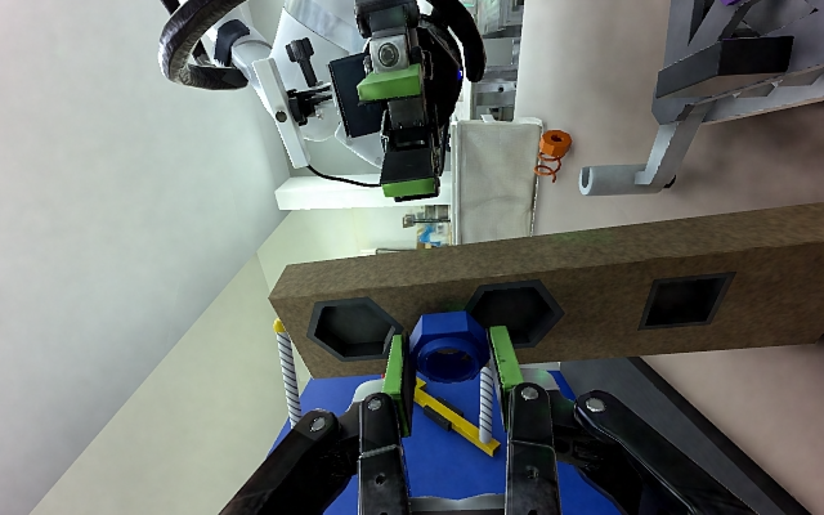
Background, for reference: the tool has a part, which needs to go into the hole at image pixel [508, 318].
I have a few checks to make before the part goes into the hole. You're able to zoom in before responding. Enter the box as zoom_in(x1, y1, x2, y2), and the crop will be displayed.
zoom_in(280, 80, 610, 410)
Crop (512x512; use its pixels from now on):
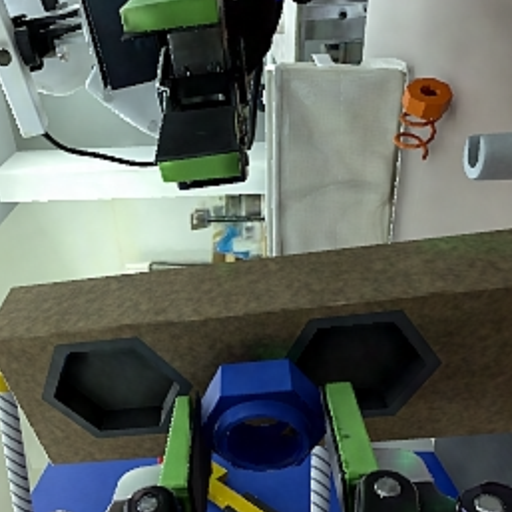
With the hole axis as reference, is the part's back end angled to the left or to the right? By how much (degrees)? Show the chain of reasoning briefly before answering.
Leading end at [260, 401]
10 mm back along its center line: [262, 427]
If it were straight, that would be at [262, 427]
The difference has a component of 0.1 px to the left
At about 3.41 px/mm, that's 0.1 / 3.41 = 0.0 mm
Its back end leans asin(0.0 / 10) = 0° that way
Answer: 0°
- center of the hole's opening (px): [355, 370]
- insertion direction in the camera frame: [0.04, -0.58, 0.81]
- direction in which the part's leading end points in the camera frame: [0.04, -0.57, 0.82]
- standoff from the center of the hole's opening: 10.8 mm
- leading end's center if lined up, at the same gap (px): [362, 396]
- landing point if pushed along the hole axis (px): [258, 375]
